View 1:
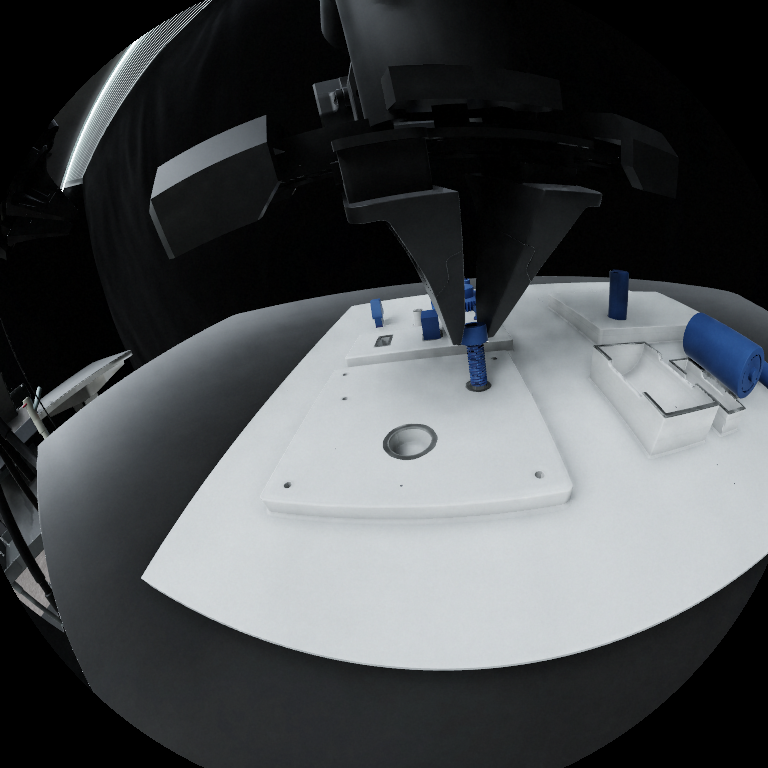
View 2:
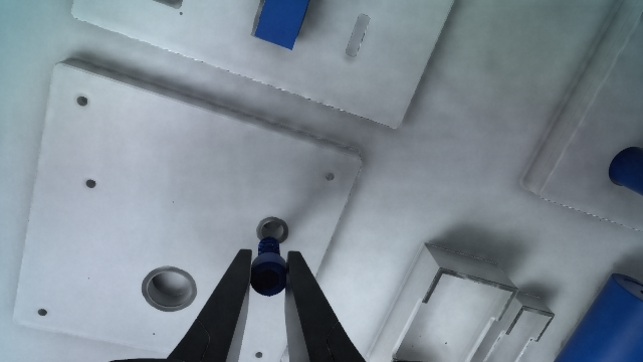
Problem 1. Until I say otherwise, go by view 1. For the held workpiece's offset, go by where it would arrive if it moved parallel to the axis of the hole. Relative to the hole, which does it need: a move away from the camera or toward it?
away
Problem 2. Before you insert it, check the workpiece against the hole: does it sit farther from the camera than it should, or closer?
Closer
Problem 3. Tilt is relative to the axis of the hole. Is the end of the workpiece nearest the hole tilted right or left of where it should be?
right
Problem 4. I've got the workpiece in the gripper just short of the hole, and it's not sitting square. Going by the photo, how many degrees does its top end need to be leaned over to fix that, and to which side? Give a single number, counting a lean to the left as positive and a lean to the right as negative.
-4°
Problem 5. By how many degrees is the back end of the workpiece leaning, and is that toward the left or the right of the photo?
4°, toward the left.
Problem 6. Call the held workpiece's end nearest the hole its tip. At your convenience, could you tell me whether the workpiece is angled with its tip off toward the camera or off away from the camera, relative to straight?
Toward
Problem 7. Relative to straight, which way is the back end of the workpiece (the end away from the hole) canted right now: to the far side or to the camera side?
Far side
